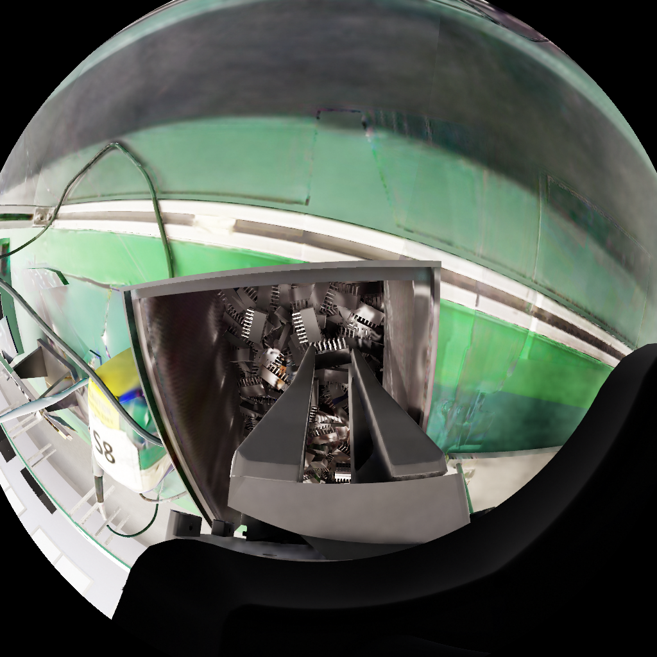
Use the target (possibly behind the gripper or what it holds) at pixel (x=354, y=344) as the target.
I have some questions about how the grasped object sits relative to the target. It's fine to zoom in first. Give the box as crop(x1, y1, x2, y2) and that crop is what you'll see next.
crop(280, 270, 410, 400)
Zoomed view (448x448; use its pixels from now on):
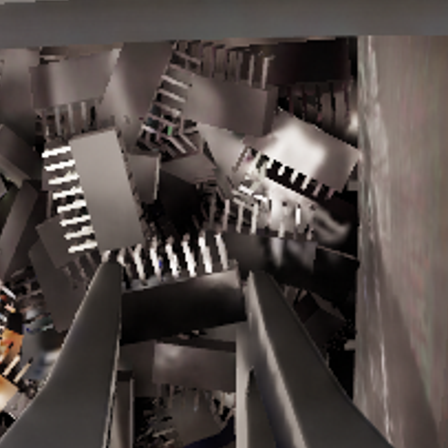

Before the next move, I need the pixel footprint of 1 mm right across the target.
5.6

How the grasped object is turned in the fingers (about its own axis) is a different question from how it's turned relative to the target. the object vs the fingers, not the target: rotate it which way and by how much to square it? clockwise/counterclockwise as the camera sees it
clockwise, 19°

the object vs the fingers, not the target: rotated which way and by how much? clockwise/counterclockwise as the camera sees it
counterclockwise, 19°

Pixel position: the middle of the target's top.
x=256, y=258

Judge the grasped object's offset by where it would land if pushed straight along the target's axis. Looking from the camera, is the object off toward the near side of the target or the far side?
Near side

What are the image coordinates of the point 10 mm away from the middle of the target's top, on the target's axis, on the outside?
x=256, y=277

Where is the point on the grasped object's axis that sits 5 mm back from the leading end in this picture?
x=170, y=292

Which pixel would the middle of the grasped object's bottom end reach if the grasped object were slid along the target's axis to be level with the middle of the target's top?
x=183, y=244

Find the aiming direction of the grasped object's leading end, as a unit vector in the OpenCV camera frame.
[0.09, -0.27, 0.96]

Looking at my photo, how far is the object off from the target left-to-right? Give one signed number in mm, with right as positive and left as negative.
-13.3 mm

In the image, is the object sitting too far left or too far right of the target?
Left

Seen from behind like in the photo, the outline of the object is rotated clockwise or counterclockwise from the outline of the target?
counterclockwise

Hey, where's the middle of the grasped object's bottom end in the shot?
x=173, y=280

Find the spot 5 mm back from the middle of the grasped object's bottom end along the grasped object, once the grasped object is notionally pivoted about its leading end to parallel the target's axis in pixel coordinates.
x=170, y=291
